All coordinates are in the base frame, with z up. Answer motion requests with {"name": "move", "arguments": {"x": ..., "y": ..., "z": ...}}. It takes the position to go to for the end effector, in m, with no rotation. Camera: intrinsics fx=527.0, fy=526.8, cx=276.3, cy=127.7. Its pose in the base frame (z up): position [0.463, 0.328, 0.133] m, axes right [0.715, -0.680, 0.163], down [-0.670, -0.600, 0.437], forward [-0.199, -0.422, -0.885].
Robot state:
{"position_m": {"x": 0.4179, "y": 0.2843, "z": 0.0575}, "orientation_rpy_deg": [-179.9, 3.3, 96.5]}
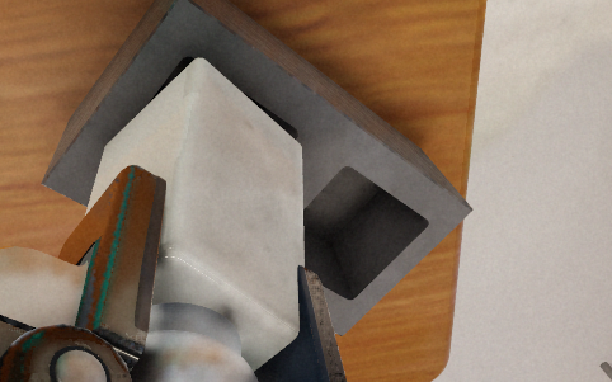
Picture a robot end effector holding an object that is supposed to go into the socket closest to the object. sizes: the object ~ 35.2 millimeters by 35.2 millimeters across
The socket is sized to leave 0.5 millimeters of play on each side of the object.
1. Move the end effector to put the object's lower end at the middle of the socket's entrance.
{"name": "move", "arguments": {"x": 0.4161, "y": 0.2828, "z": 0.0535}}

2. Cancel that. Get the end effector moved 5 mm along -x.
{"name": "move", "arguments": {"x": 0.4129, "y": 0.2843, "z": 0.0575}}
